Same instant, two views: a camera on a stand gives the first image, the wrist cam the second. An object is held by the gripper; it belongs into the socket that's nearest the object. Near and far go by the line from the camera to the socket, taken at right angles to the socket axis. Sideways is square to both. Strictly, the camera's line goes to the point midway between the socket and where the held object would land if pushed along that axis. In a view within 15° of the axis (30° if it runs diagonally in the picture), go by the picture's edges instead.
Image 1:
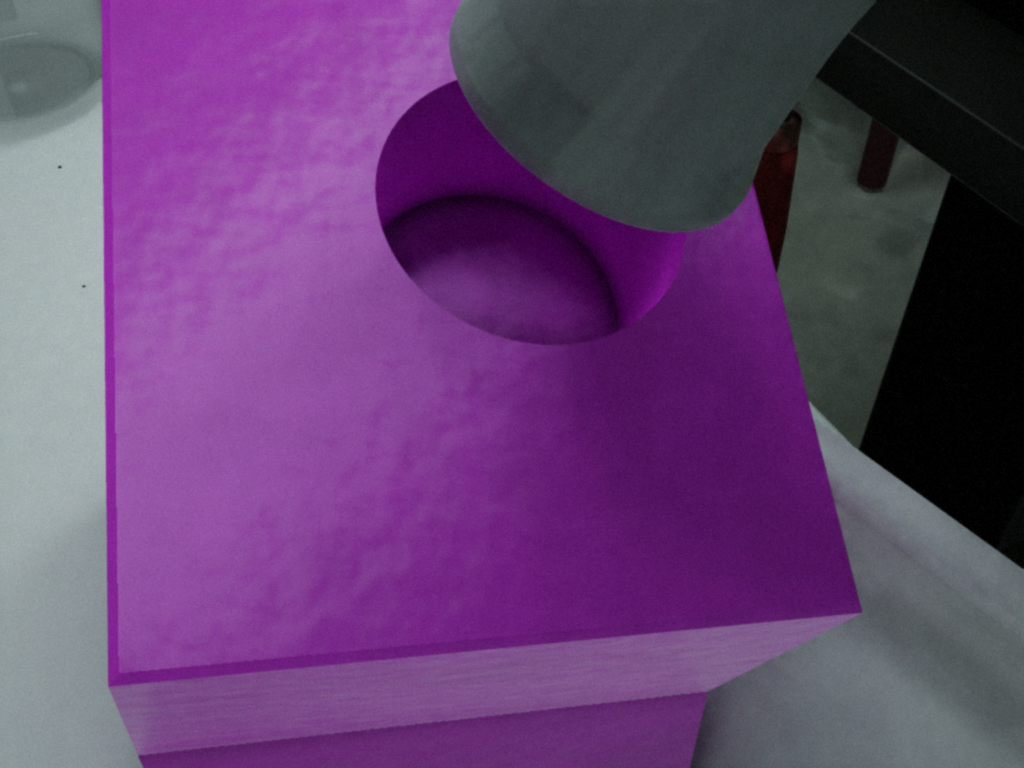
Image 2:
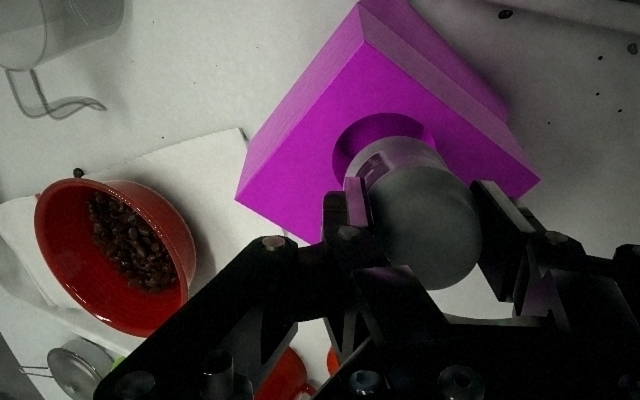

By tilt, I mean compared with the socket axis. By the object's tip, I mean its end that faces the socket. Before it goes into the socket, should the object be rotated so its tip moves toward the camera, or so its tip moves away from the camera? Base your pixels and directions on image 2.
It should be rotated so its tip moves toward the camera.

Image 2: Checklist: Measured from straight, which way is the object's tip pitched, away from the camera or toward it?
The tip is pitched 20° away from the camera.

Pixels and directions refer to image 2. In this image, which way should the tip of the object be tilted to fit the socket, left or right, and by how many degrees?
Right, 6 degrees

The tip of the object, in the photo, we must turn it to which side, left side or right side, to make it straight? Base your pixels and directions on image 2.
right

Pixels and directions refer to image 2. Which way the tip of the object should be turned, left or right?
It should be turned to the right.

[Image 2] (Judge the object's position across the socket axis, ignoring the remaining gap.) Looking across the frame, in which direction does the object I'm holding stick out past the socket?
To the right.

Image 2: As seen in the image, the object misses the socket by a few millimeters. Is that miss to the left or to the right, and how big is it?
To the right, 3.0 mm
